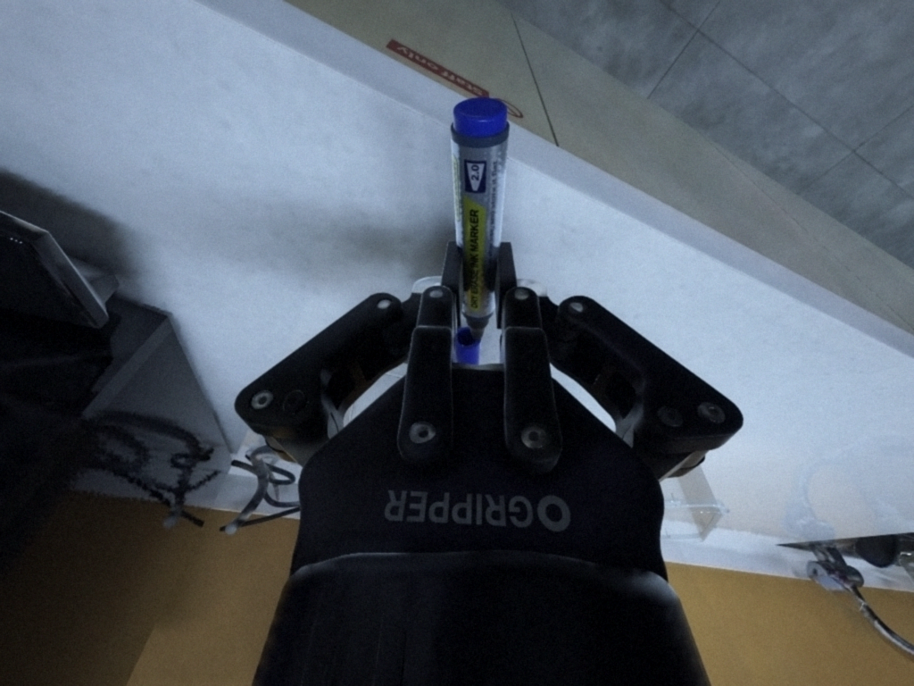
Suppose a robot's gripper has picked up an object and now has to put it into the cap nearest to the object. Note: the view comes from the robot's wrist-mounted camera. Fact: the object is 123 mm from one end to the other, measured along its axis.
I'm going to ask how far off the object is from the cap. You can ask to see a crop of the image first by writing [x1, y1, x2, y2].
[420, 300, 520, 400]
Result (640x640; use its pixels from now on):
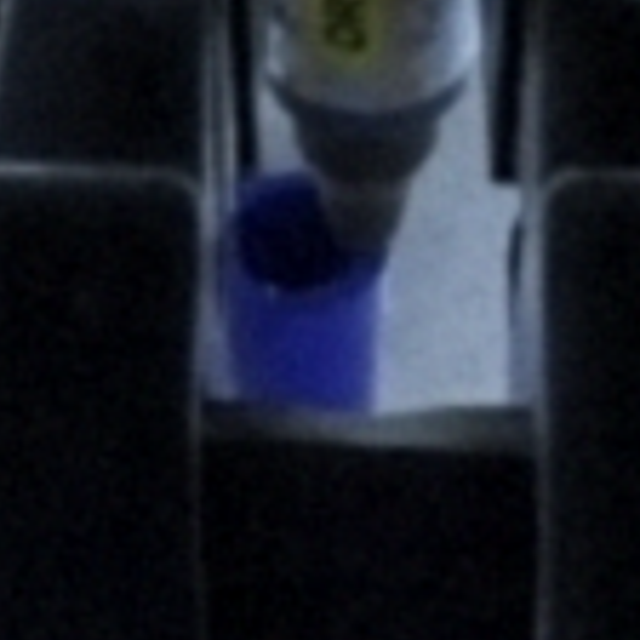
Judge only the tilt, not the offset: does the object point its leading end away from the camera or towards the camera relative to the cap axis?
Away
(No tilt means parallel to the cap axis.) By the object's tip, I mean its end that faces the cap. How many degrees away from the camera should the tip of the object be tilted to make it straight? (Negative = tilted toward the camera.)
-4°
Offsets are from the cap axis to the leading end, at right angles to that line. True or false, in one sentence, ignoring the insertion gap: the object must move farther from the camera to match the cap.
True, it must move farther from the camera.
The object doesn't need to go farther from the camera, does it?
Yes, it does.
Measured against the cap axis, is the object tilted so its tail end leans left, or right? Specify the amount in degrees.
0 deg
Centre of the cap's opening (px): (298, 239)
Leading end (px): (364, 263)
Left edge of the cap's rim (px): (230, 239)
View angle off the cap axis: 39 deg
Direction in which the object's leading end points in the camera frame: [0.04, 0.57, 0.82]
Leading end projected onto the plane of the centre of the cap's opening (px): (363, 300)
